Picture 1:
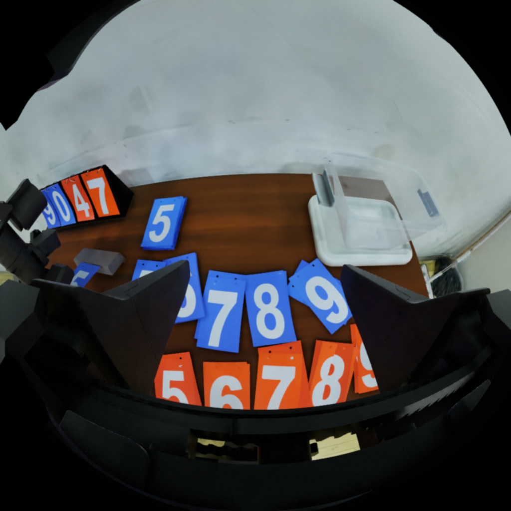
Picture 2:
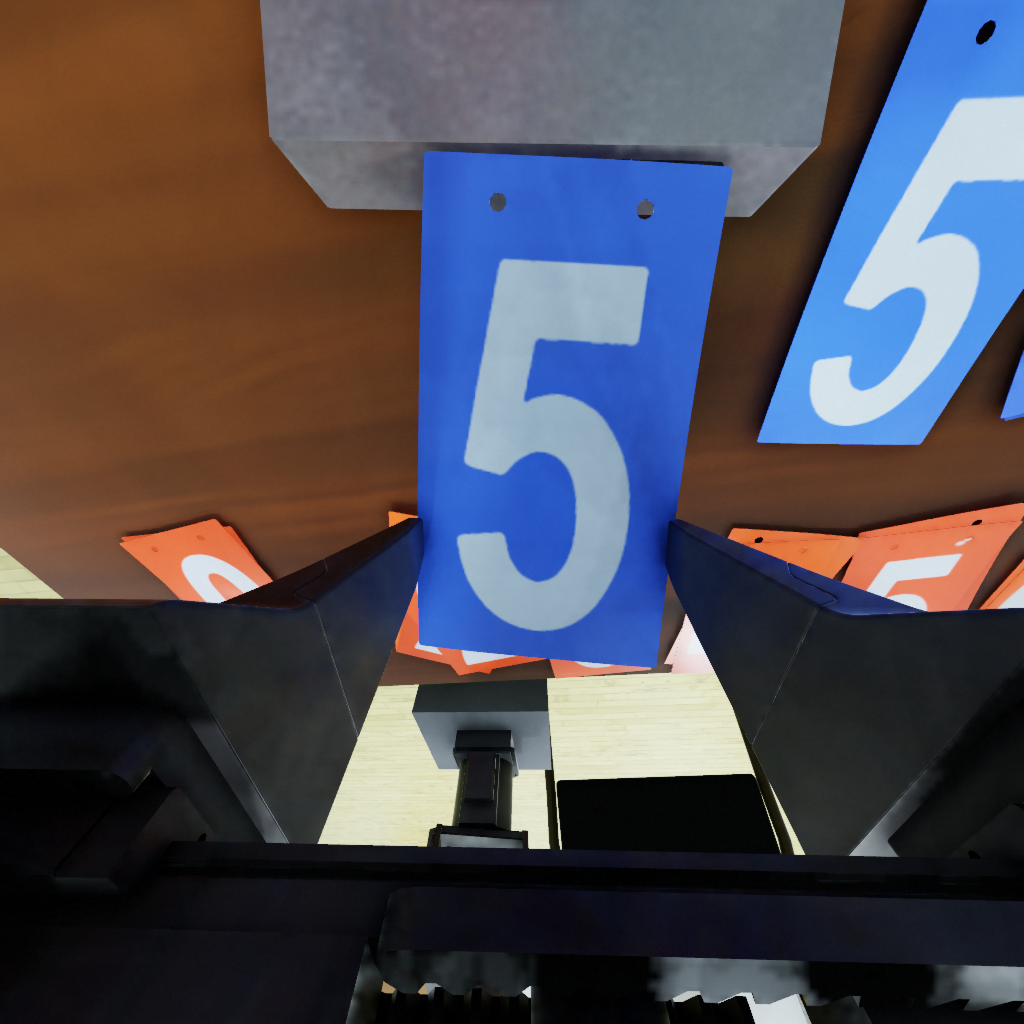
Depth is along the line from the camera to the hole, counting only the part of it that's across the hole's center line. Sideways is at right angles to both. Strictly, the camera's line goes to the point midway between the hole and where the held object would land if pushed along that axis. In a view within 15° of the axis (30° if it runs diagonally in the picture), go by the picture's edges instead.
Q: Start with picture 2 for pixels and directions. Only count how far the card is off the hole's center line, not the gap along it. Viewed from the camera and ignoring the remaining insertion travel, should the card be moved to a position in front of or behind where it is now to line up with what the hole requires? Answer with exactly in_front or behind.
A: behind
